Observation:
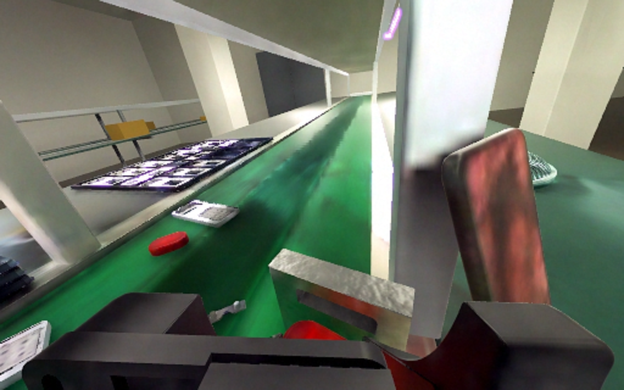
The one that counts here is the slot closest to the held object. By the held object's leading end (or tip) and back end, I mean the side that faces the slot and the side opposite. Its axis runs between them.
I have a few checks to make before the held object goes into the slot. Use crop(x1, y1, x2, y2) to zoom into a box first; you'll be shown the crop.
crop(250, 230, 410, 390)
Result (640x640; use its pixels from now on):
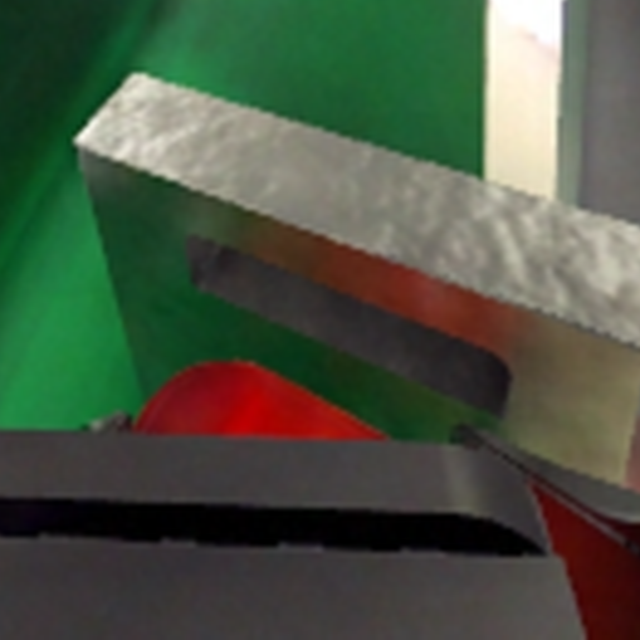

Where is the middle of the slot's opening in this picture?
[333, 318]

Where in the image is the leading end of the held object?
[333, 420]

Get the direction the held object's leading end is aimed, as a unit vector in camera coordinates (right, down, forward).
[0.47, -0.44, 0.77]

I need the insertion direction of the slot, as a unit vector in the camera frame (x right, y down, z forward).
[0.46, -0.45, 0.77]

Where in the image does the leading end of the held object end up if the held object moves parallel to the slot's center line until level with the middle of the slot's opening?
[352, 373]

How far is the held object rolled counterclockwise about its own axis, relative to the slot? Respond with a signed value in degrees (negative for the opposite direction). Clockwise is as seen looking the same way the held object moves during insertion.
-8

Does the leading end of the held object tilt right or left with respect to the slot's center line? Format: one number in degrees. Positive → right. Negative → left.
1

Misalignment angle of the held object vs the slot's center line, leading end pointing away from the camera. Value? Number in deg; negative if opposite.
0

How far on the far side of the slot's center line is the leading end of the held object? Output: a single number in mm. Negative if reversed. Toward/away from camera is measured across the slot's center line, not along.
12.2

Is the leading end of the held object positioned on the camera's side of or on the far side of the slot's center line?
far side
